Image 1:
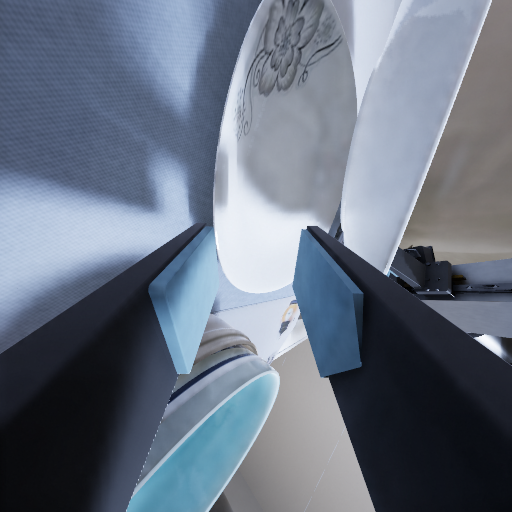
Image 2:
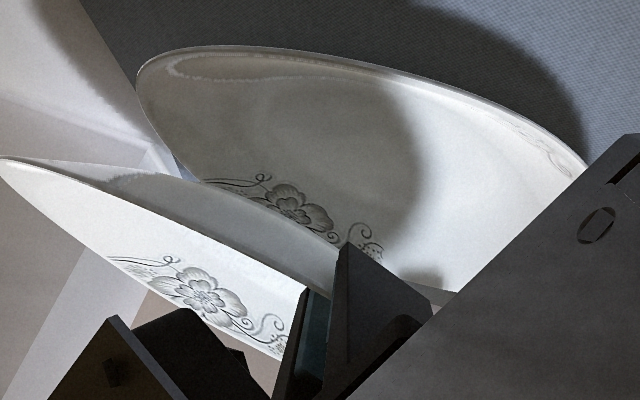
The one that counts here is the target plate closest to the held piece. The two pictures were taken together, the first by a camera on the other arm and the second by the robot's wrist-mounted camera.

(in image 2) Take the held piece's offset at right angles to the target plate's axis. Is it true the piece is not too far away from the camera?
No
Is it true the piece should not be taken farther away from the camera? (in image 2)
Yes
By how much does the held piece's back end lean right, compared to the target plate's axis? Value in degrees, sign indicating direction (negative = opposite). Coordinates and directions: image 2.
-6
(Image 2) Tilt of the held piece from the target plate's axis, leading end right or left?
Right
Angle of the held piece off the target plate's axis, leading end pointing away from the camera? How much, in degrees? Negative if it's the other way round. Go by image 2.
1
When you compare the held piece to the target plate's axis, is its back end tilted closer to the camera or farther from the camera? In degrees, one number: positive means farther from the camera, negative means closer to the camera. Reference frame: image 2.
-1
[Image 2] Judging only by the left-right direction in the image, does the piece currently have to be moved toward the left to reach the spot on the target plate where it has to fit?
No
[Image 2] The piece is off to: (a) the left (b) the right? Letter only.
a
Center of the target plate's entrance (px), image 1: [308, 193]
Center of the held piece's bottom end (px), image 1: [363, 162]
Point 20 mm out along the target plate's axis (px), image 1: [329, 196]
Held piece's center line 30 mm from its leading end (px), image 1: [413, 159]
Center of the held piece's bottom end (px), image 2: [273, 253]
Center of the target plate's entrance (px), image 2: [361, 203]
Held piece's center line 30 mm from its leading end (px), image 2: [240, 312]
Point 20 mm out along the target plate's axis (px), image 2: [347, 241]
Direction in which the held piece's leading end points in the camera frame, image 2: [0.45, -0.82, 0.36]
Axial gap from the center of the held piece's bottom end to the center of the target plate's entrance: 36.3 mm
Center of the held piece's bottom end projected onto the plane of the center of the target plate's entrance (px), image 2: [302, 185]
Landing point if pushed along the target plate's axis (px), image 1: [320, 162]
